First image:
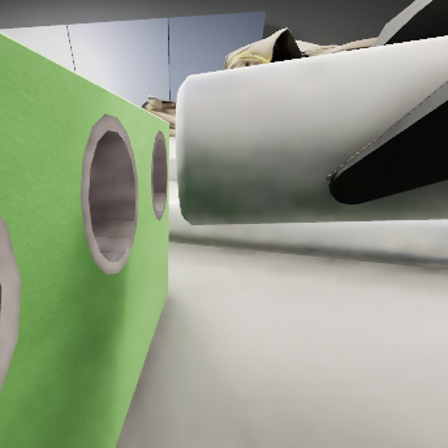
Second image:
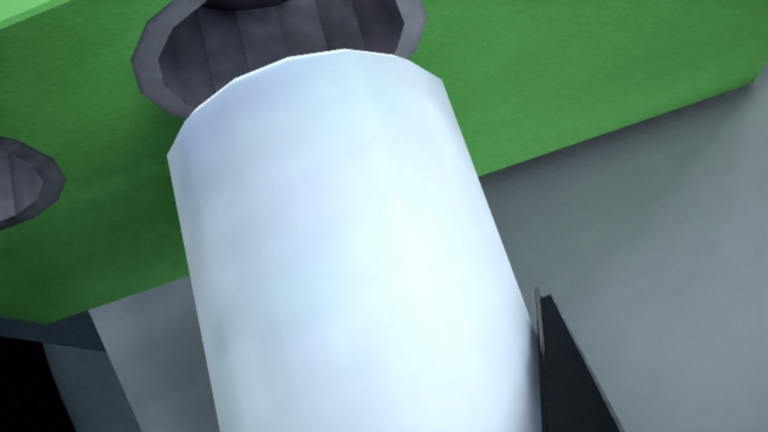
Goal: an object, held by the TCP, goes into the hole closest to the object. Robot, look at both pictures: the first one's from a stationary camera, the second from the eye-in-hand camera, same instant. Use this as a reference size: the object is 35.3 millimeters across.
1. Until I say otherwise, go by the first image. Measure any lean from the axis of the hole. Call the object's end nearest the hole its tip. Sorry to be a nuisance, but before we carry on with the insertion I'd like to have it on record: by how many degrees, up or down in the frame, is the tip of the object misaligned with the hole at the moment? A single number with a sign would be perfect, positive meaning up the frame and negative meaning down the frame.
-4°

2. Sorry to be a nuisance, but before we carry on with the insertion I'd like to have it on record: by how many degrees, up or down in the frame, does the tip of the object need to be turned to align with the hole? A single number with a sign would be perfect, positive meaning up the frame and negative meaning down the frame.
+4°

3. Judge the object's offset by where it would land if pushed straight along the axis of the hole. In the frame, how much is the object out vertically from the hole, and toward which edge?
11 mm, toward the top edge

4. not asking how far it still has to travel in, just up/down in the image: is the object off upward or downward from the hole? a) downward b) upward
b

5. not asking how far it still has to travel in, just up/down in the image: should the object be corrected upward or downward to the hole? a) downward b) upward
a
